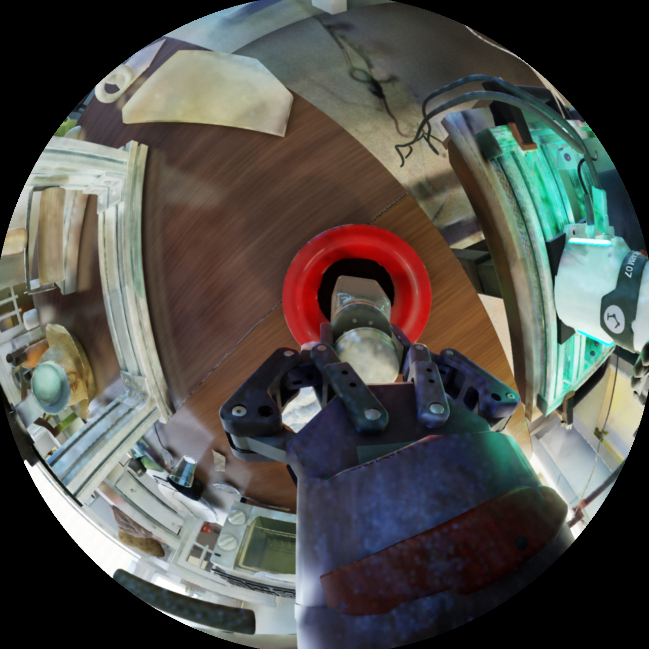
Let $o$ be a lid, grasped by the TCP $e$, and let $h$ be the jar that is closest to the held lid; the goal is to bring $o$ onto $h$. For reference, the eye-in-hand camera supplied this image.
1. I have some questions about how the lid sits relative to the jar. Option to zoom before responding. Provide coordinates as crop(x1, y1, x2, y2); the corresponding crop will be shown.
crop(260, 270, 410, 420)
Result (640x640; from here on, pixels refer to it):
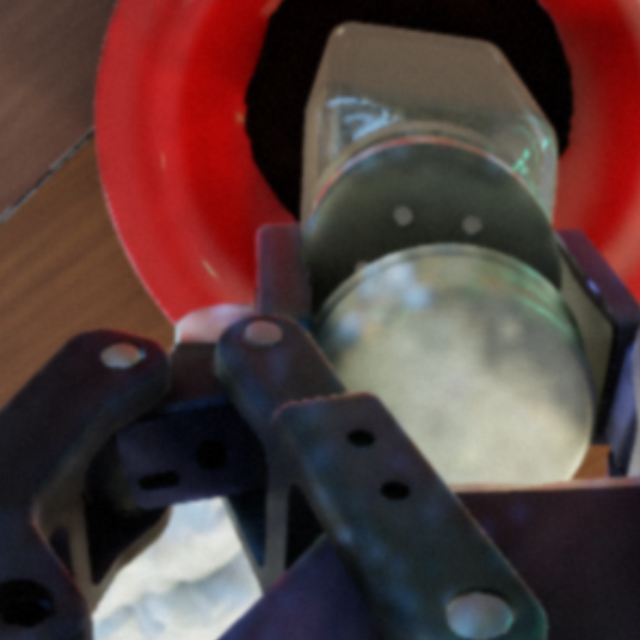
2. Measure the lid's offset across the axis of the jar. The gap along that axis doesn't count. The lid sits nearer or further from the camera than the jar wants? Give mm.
Further, 14.8 mm.
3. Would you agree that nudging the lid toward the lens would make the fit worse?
No
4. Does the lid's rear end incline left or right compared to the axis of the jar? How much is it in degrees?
right, 4°
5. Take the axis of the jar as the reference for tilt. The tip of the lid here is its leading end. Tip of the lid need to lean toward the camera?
No
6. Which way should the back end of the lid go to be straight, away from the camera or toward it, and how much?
Toward the camera, 7 degrees.
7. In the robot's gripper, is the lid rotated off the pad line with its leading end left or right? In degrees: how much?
right, 1°
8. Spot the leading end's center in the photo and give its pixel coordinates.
[445, 381]
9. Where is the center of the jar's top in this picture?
[432, 281]
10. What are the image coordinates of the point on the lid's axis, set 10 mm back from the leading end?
[456, 418]
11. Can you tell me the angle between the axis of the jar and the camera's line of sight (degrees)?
22°
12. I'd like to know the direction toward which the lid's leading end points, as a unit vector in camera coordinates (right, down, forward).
[-0.01, -0.41, 0.91]
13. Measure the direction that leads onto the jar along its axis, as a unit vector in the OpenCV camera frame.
[0.08, -0.31, 0.95]
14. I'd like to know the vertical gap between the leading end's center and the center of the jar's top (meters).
0.0049 m
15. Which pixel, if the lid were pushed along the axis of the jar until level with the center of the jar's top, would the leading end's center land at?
[443, 367]
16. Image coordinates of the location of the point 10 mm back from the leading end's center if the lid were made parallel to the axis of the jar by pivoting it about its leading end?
[451, 412]
